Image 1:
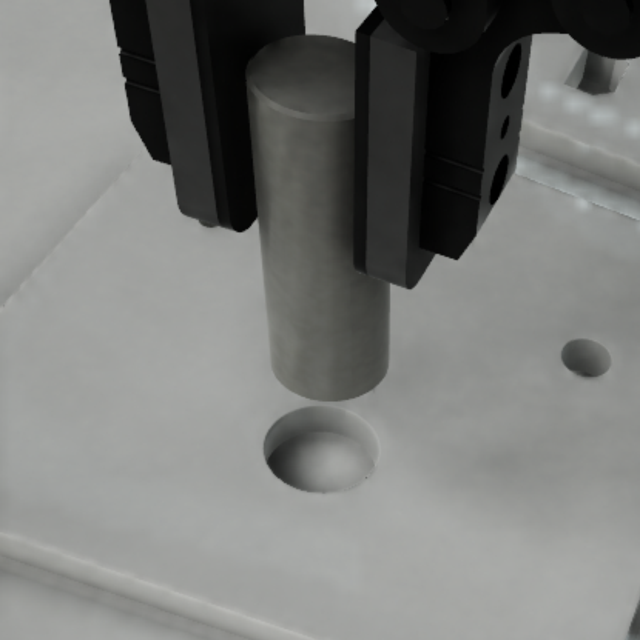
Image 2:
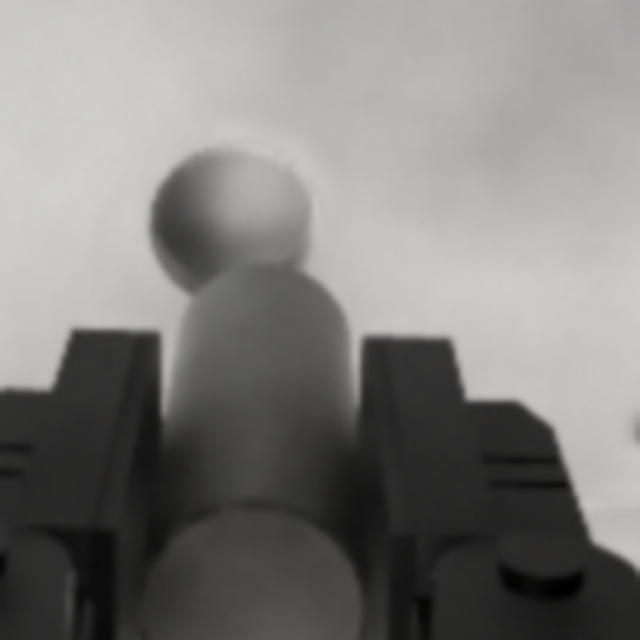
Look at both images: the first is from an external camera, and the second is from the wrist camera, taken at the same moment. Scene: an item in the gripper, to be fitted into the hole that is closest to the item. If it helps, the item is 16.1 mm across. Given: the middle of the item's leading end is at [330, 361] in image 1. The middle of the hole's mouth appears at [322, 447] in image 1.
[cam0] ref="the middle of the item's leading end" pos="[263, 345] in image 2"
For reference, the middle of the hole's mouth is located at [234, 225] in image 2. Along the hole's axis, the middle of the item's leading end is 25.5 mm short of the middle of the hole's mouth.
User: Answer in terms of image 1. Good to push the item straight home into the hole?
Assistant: Not yet. Swing the item's back end 3 deg right and 2 deg to the near side, pivoting on its leading end. Move the item 0.7 mm left and 3.4 mm to the far side. Then push it straight in.
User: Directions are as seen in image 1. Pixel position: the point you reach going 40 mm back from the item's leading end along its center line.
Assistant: [322, 139]
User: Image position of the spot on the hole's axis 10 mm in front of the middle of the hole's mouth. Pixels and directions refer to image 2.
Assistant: [237, 258]
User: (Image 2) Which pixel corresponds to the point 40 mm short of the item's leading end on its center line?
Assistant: [255, 546]
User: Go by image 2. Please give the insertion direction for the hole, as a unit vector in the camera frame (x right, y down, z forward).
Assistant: [-0.05, -0.30, 0.95]
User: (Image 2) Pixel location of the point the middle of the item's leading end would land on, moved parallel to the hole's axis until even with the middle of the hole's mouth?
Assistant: [252, 252]
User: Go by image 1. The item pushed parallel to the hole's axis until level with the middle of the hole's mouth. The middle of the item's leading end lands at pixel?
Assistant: [325, 465]
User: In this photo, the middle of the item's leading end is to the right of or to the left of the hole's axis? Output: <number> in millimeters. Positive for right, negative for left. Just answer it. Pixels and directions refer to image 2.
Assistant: 1.5
